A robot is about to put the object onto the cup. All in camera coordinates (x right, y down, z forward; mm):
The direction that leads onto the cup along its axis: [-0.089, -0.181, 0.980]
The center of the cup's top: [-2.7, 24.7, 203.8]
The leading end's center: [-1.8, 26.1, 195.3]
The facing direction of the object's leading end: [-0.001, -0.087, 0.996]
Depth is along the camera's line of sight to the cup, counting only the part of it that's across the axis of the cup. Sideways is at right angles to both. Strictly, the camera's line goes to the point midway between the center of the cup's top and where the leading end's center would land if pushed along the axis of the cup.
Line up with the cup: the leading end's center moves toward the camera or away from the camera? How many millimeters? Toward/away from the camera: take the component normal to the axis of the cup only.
0 mm

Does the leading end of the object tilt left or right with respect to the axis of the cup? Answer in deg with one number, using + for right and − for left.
4

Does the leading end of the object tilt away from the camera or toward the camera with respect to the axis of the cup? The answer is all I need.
away
